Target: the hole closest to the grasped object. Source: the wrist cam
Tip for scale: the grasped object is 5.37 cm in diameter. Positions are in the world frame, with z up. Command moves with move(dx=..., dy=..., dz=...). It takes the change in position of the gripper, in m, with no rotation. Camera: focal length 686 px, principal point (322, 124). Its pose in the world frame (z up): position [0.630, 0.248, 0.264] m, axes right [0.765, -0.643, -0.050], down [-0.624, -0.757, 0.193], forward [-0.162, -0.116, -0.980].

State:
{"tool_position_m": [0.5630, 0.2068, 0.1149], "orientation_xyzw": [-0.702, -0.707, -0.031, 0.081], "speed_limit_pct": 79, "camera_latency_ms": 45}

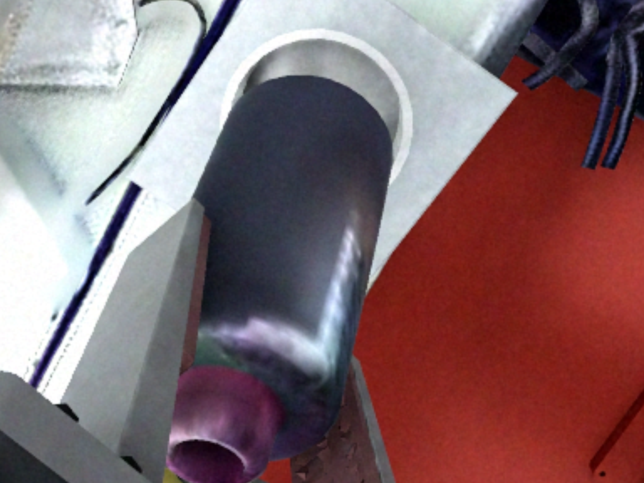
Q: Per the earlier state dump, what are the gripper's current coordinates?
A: [0.5630, 0.2068, 0.1149]
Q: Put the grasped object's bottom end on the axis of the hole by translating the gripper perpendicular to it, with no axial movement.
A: move(dx=0.0023, dy=0.0011, dz=0.0000)
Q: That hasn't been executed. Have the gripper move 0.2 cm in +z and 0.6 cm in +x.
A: move(dx=0.0060, dy=0.0000, dz=0.0020)
